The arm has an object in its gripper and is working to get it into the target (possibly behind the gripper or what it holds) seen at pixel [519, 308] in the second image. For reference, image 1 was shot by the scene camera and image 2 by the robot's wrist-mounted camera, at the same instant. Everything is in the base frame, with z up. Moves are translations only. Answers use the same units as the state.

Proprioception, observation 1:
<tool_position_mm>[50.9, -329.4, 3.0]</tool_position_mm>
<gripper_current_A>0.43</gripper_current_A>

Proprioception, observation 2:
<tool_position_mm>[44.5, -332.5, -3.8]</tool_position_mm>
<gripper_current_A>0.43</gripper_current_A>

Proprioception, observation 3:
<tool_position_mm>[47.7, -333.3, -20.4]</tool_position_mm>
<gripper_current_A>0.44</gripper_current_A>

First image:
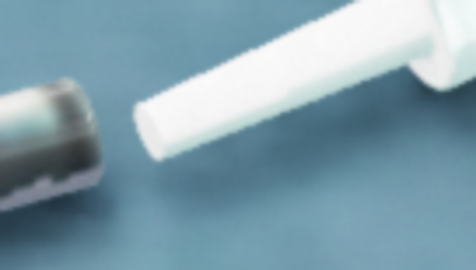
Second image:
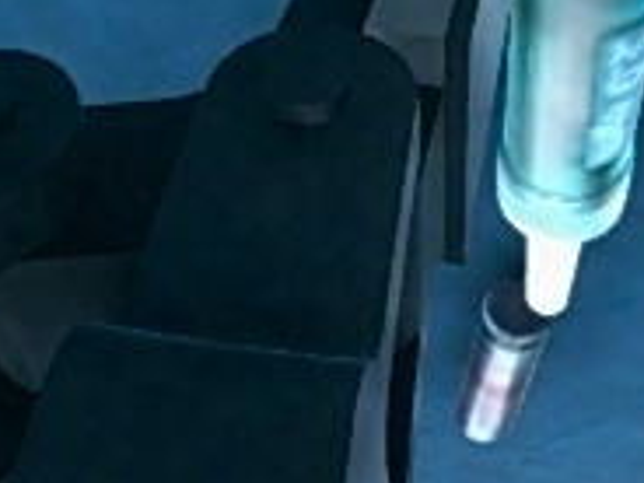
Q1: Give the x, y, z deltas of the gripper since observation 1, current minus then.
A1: [-3.2, -3.9, -23.4]
